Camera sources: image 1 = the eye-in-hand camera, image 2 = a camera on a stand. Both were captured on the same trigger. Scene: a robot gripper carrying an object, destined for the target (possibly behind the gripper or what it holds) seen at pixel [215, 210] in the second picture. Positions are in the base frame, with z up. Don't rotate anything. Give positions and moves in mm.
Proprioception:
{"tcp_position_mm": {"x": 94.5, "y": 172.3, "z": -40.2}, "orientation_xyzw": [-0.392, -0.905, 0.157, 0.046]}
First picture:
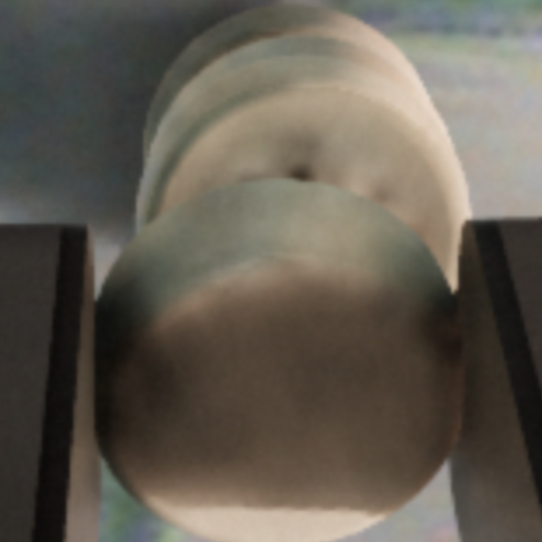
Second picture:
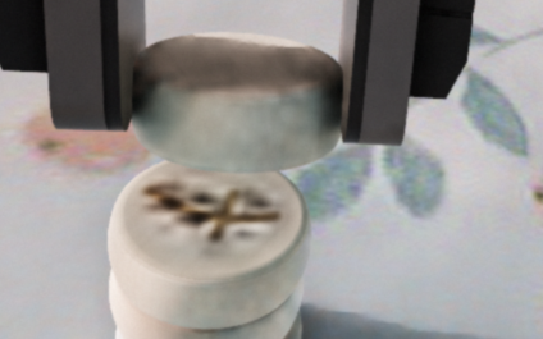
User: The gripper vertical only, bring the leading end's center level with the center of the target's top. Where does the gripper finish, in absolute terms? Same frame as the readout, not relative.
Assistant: {"x": 94.5, "y": 172.3, "z": -51.6}
